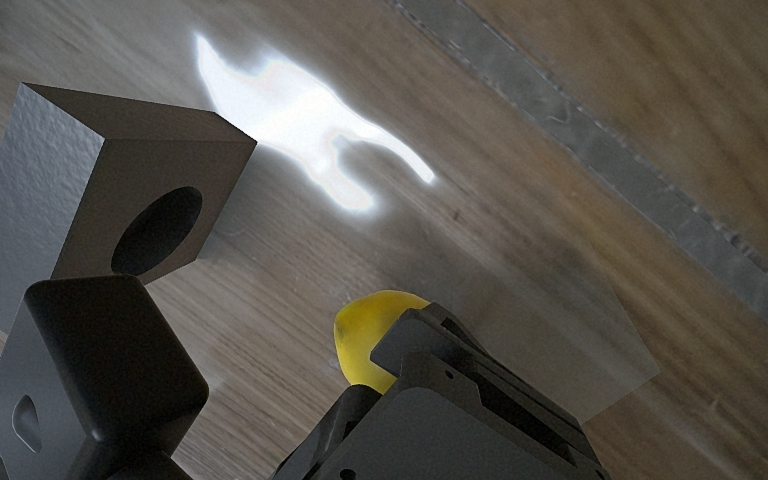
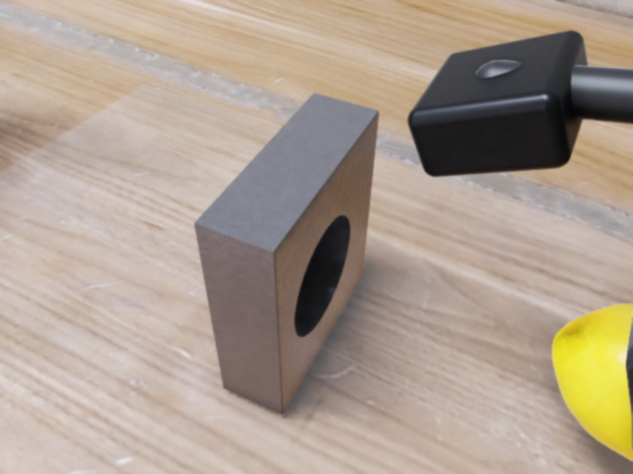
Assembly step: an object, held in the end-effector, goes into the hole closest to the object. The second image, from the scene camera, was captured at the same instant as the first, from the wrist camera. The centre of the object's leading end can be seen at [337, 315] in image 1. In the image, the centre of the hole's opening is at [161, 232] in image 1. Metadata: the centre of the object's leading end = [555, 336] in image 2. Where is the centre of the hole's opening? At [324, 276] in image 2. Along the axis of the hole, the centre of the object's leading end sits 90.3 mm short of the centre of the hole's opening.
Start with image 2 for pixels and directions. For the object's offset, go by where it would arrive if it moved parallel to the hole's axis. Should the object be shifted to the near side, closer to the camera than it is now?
Yes
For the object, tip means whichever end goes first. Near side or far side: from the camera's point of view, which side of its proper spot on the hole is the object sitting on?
Far side
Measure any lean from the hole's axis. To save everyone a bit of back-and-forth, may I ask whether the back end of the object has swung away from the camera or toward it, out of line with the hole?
Away
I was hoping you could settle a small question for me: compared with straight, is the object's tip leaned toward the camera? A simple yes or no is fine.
Yes
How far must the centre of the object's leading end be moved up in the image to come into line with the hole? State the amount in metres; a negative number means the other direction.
-0.009
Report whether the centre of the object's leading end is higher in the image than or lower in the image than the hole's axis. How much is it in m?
Higher, 0.009 m
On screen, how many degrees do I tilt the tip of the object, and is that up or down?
7.2°, down
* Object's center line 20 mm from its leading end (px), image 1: [371, 333]
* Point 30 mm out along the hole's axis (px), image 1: [215, 268]
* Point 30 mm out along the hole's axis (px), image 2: [393, 302]
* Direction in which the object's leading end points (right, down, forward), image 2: [-0.88, -0.45, 0.17]
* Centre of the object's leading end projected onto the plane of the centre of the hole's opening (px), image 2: [337, 258]
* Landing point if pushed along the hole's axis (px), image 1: [177, 207]
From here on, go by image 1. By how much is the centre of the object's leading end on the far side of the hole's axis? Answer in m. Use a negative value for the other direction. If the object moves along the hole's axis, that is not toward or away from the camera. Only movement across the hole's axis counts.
-0.005
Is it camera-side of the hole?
Yes.
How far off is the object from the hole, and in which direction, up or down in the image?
13 mm up
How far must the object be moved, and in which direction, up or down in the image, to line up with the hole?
13 mm down
